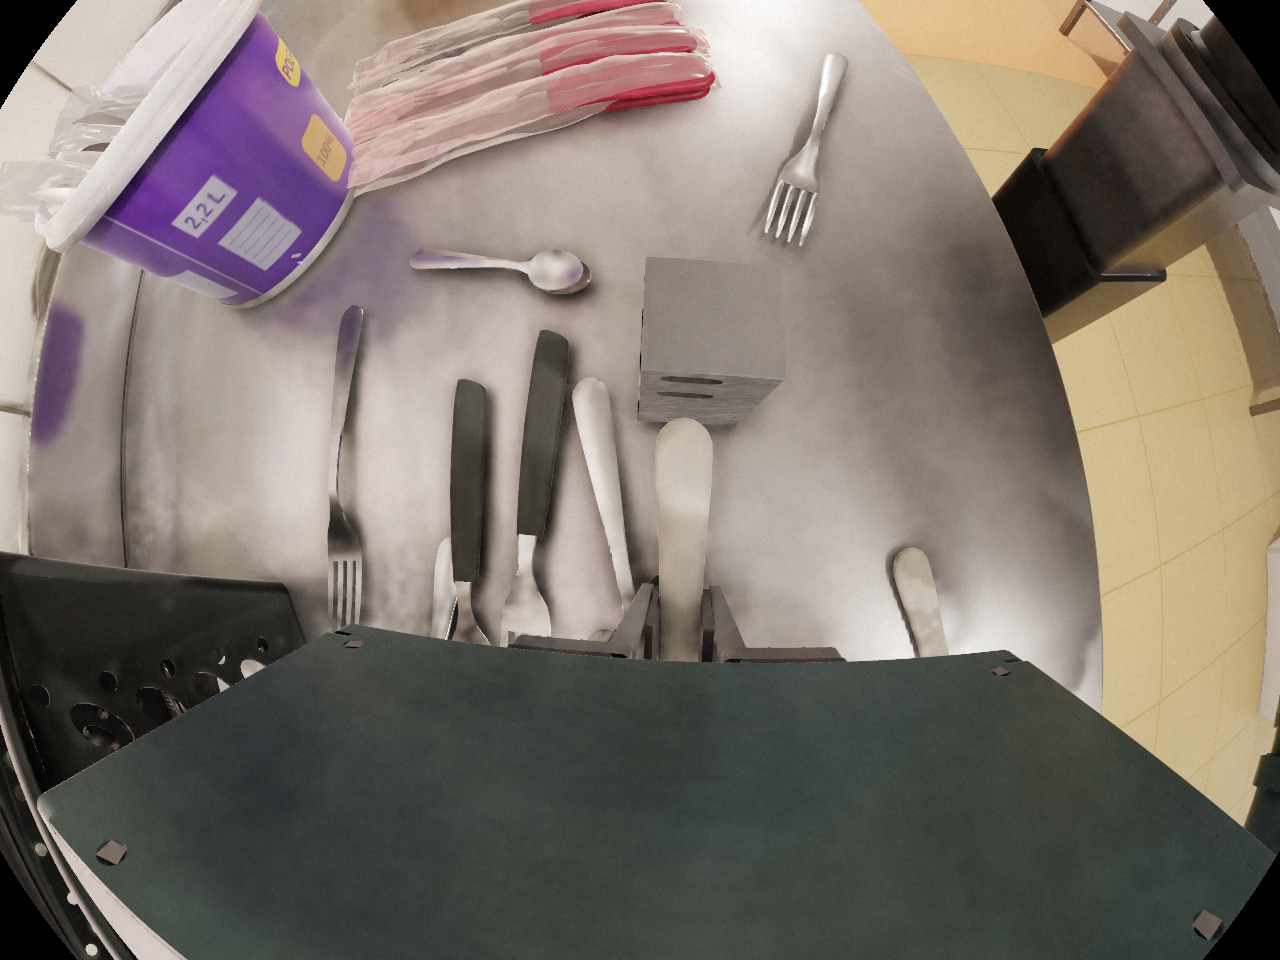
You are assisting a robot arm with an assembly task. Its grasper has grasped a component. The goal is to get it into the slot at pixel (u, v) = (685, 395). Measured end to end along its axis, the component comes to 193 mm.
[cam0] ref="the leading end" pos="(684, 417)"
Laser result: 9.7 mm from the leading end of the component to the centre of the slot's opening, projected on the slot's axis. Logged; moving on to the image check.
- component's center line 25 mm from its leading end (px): (683, 492)
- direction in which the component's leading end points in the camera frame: [0.02, -1.00, 0.03]
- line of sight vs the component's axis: 81 deg
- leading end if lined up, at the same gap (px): (684, 422)
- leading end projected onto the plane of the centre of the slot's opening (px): (685, 390)

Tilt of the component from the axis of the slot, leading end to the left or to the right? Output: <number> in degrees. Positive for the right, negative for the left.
-1

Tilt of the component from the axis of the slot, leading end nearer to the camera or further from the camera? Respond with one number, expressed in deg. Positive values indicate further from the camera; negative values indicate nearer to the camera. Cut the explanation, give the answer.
-3

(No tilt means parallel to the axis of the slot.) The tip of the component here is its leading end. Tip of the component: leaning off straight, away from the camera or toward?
Toward

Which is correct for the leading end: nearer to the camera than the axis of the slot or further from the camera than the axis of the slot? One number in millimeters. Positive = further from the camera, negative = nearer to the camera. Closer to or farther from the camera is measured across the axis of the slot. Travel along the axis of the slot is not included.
-6.9

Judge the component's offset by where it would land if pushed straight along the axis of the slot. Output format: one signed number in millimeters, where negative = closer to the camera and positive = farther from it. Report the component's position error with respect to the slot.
-6.9
